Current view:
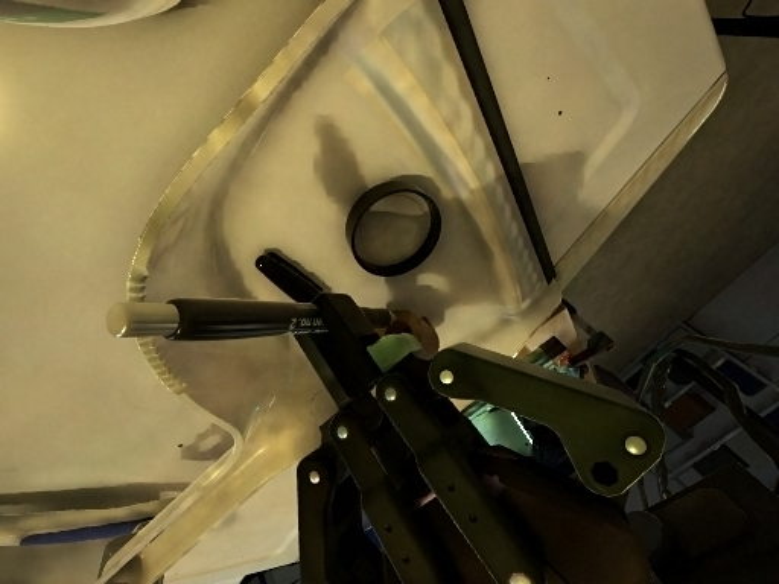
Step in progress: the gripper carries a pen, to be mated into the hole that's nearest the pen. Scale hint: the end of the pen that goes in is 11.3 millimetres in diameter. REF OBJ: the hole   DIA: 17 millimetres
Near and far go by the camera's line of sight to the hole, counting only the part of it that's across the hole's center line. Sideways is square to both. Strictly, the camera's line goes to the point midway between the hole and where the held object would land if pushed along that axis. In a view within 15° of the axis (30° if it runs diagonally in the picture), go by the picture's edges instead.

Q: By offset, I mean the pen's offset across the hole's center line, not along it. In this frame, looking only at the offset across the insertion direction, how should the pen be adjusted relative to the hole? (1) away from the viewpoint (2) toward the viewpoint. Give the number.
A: 2
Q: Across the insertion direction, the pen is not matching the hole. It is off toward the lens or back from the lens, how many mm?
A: Back from the lens, 5.4 mm.
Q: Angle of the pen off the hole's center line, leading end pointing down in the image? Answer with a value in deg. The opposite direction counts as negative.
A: -11
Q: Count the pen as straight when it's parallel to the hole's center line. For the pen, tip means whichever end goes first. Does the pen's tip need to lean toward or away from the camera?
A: It needs to lean toward the camera.
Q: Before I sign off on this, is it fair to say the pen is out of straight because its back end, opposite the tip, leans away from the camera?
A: No
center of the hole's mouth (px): (398, 333)
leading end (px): (394, 318)
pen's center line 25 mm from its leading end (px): (377, 318)
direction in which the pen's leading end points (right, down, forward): [0.38, 0.07, 0.92]
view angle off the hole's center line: 24°
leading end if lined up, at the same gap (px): (396, 332)
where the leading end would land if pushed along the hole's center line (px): (396, 319)
